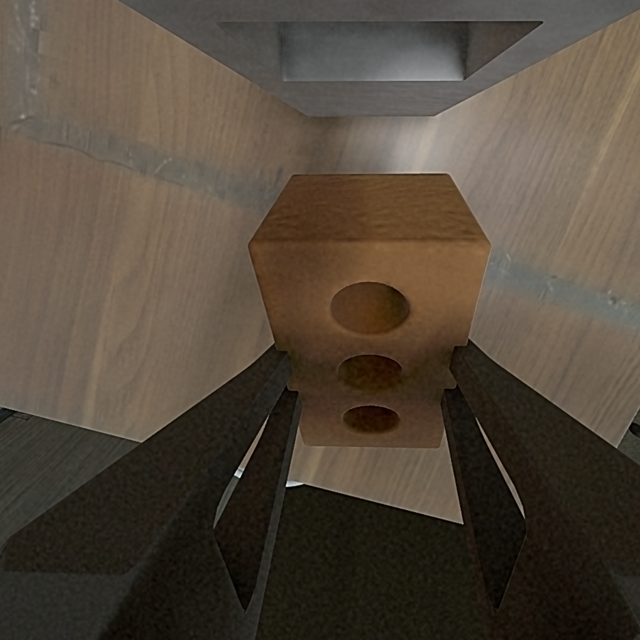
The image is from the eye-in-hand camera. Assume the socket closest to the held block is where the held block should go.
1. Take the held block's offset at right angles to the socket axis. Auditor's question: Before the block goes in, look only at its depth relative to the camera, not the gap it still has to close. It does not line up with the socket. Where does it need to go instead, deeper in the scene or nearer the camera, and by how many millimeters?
Nearer the camera, 5.6 mm
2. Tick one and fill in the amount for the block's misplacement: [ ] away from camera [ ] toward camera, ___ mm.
Away from camera, 5.6 mm
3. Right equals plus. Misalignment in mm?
-1.6 mm
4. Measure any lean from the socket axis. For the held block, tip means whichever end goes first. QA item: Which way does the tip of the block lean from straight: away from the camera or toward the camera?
The tip leans 19.0° toward the camera.
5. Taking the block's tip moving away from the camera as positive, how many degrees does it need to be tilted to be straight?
19.0°
